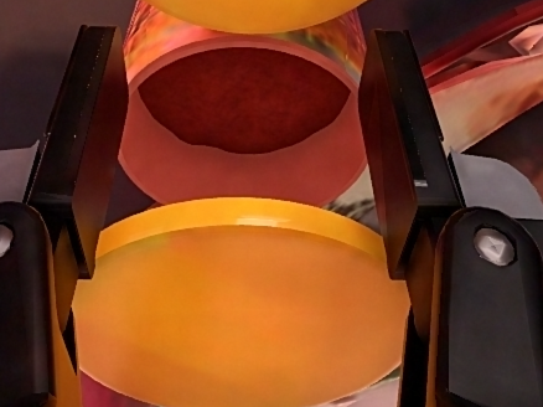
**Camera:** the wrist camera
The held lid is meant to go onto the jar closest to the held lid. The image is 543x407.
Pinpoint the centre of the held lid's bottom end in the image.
[238, 311]

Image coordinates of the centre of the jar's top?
[243, 144]

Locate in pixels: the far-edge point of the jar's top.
[241, 225]

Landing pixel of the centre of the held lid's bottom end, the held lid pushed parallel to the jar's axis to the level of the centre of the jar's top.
[242, 158]

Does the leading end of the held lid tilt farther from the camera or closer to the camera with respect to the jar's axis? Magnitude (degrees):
0°

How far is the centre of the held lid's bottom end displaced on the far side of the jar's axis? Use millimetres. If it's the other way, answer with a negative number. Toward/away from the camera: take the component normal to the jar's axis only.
4.9

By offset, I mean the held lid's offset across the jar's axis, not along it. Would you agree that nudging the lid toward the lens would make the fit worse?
No

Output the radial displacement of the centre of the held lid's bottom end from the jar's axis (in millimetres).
4.9
